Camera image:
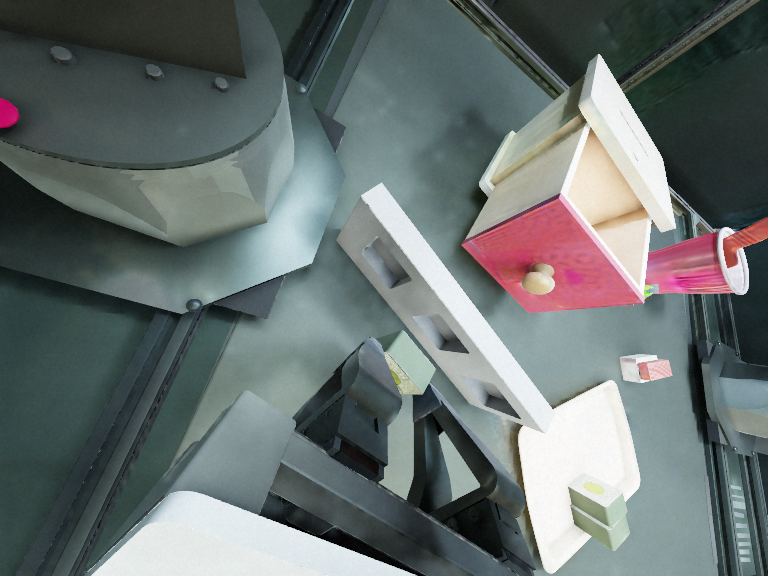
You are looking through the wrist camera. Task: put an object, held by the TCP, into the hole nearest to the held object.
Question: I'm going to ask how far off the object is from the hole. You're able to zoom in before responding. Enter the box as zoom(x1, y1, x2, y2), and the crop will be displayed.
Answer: zoom(350, 260, 500, 410)
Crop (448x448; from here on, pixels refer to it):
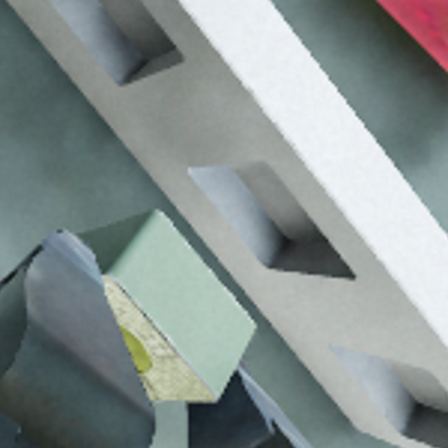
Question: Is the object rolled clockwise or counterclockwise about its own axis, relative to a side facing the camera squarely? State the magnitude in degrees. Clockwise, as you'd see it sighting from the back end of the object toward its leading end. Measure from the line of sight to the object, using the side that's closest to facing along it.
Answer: clockwise, 25.7°
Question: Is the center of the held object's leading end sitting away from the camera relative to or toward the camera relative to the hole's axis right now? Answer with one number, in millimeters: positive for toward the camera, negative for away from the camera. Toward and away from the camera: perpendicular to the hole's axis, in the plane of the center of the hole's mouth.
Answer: +8.9
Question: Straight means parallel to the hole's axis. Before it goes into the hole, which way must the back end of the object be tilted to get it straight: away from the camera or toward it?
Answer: The back end must be tilted 14.0° away from the camera.
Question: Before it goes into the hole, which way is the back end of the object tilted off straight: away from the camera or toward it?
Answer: The back end is tilted 14.0° toward the camera.
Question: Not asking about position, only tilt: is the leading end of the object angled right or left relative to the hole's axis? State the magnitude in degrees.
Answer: left, 6.7°
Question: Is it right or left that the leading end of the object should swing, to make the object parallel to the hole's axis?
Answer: right
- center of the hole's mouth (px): (265, 220)
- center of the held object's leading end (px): (160, 277)
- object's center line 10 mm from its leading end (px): (139, 308)
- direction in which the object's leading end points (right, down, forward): [0.55, -0.55, 0.63]
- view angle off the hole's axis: 65.1°
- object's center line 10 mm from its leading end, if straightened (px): (133, 308)
